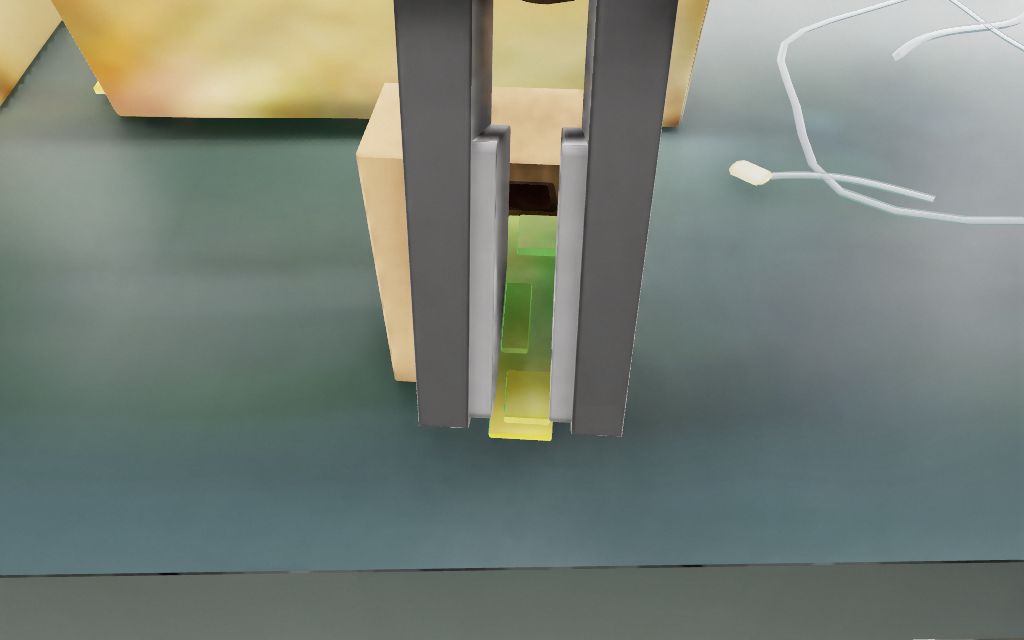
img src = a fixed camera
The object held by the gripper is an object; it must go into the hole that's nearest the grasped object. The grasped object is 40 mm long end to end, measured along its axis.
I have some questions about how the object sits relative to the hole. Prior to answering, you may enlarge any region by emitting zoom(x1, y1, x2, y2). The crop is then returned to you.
zoom(440, 110, 700, 370)
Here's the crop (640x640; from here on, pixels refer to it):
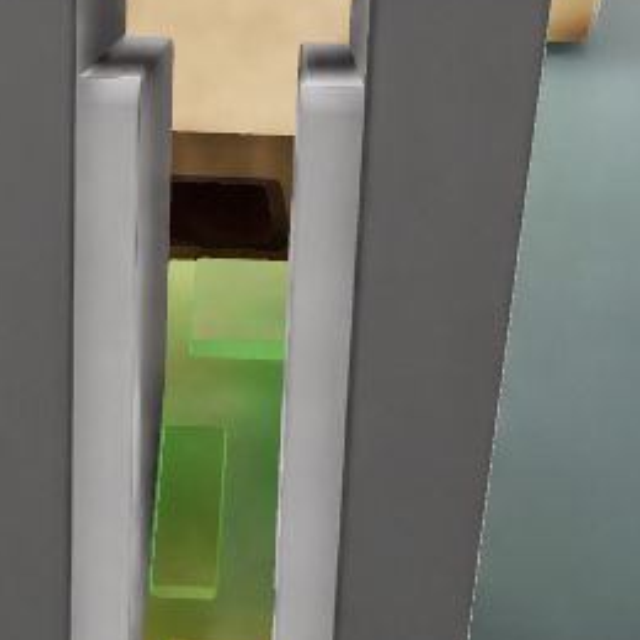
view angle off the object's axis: 49°

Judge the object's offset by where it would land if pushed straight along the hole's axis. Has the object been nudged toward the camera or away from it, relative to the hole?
Away from it

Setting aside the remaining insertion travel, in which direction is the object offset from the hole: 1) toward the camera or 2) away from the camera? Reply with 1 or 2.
2
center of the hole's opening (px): (197, 212)
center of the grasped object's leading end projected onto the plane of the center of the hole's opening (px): (233, 245)

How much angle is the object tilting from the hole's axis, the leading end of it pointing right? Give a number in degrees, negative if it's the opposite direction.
-1

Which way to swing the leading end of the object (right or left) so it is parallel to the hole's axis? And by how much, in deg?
1° right
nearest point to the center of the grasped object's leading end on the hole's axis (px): (196, 225)

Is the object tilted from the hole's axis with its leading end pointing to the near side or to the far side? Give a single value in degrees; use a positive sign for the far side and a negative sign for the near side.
-12
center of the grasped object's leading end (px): (232, 259)
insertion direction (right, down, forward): [0.07, -0.71, 0.70]
